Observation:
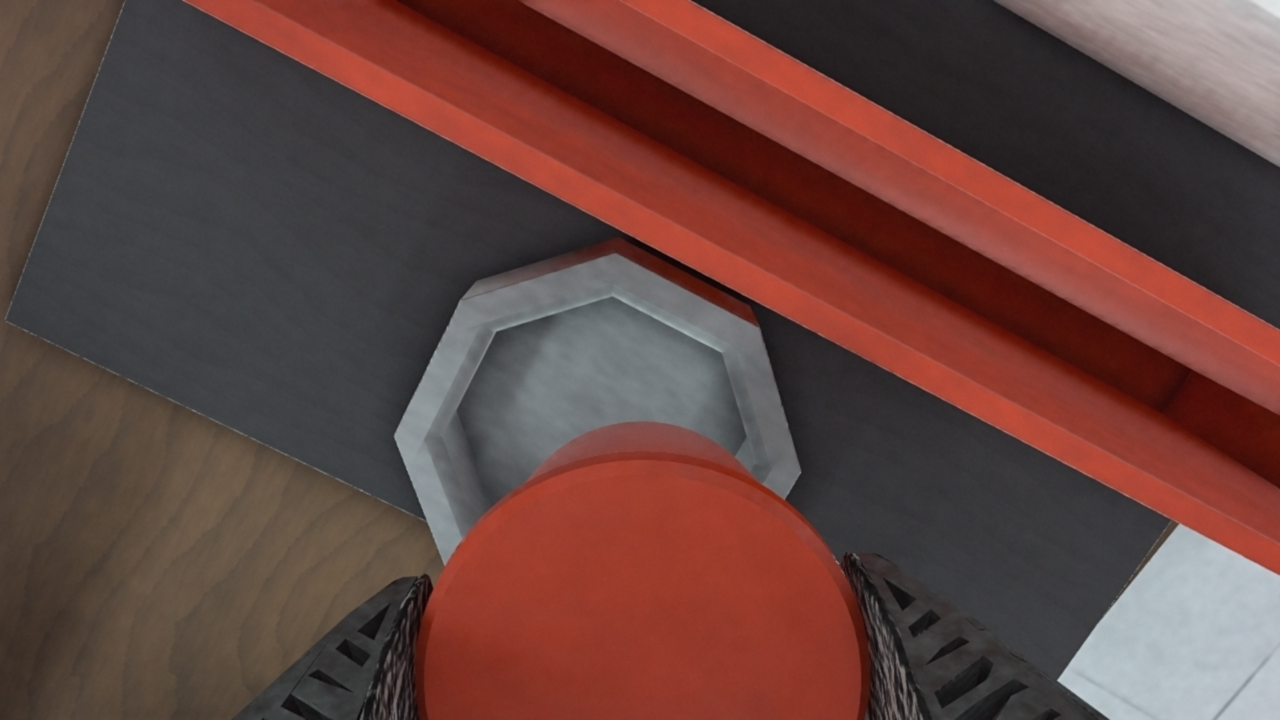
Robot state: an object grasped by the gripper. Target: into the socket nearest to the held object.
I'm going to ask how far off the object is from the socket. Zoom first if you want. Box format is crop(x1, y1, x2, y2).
crop(310, 10, 1020, 720)
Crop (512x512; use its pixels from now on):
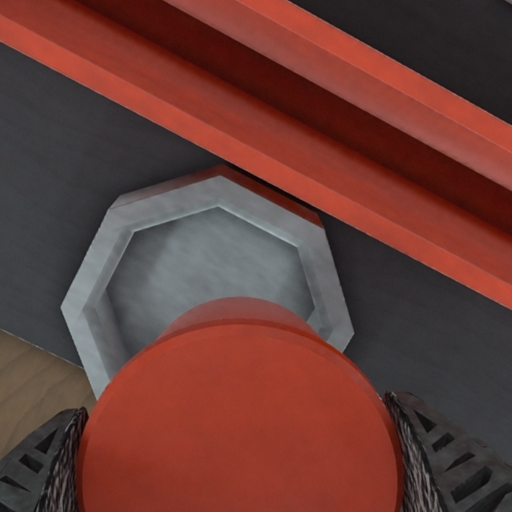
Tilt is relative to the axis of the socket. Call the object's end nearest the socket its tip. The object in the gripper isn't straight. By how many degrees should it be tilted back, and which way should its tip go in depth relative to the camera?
5.8°, tip toward the camera
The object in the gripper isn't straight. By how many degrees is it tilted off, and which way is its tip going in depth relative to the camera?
5.8°, tip away from the camera
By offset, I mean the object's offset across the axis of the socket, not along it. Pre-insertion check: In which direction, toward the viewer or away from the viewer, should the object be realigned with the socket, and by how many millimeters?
Toward the viewer, 2.4 mm
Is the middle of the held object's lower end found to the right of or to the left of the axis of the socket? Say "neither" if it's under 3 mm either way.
right
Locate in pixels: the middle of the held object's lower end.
(239, 390)
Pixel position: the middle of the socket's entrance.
(207, 320)
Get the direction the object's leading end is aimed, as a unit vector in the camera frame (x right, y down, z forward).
[0.00, -0.16, 0.99]
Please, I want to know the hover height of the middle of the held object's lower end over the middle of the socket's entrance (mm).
26.0 mm
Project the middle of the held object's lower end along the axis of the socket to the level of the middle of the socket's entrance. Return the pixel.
(239, 333)
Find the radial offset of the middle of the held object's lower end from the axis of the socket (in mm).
7.0 mm
